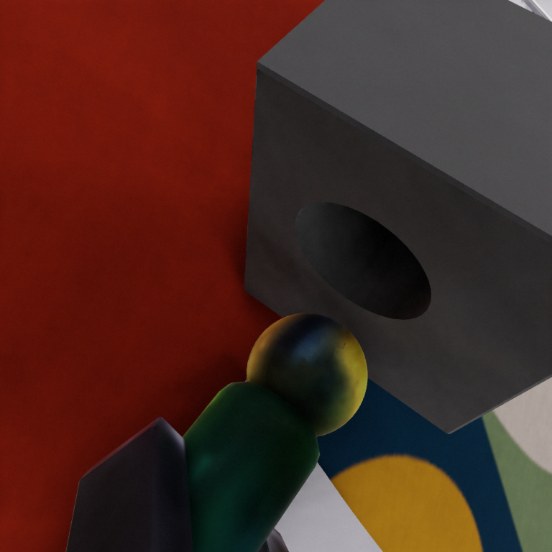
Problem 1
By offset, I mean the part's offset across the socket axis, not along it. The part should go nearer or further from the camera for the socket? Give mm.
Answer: Nearer, 18 mm.
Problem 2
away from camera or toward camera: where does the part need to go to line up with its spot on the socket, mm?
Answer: toward camera, 18 mm
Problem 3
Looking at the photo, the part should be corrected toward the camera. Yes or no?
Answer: Yes
